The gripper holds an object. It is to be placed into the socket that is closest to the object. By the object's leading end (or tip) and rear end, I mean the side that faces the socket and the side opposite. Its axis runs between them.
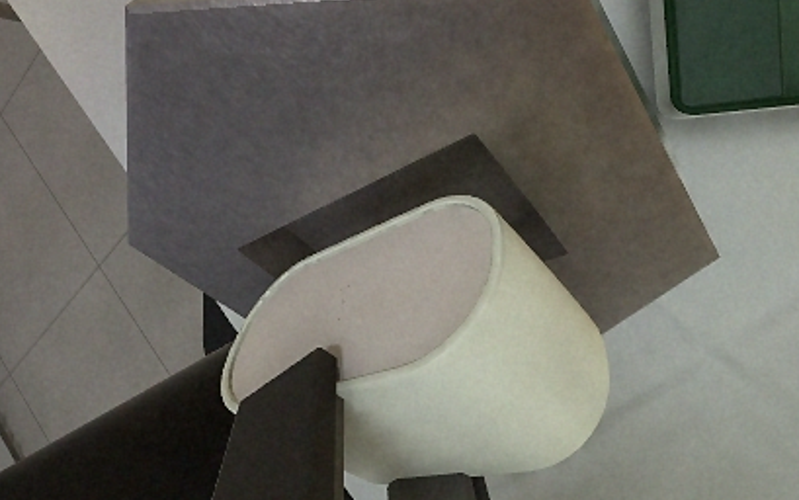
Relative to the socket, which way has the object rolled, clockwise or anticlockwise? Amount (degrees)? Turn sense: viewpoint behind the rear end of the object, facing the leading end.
2° anticlockwise
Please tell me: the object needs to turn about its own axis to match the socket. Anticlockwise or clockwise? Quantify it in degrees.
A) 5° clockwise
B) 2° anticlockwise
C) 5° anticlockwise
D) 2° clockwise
D
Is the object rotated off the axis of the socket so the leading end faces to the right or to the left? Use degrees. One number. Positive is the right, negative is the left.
1
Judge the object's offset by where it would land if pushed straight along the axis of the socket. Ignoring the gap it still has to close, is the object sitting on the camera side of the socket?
No
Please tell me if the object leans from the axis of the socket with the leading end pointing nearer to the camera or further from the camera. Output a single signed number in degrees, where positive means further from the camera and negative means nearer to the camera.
0
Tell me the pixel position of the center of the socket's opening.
x=392, y=251
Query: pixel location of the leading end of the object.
x=417, y=278
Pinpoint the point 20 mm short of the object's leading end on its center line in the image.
x=404, y=351
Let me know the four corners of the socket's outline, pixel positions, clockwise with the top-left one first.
x=235, y=249, x=475, y=131, x=570, y=254, x=341, y=326
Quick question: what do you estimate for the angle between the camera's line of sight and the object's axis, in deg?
55
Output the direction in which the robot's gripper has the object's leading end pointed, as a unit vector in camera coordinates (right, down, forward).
[0.13, -0.66, 0.74]
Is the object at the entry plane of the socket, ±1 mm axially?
no
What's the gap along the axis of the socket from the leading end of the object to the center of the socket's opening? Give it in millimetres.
4 mm
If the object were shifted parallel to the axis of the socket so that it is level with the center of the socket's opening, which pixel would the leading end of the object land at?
x=419, y=265
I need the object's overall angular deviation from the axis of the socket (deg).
1
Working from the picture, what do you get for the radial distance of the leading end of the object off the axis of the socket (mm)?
8
